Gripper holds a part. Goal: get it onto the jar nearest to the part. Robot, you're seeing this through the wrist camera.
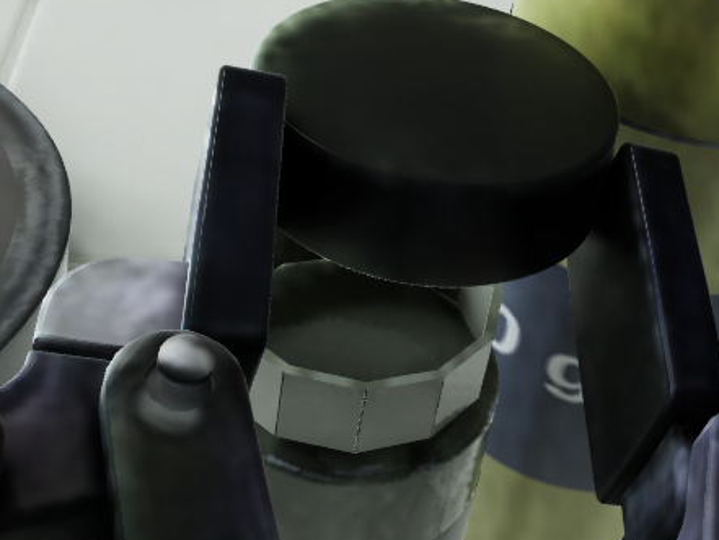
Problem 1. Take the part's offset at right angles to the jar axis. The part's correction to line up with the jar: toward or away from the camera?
Toward
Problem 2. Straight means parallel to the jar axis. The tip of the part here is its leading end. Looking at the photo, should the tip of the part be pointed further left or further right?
It should be pointed further left.
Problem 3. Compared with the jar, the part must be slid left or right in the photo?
Left
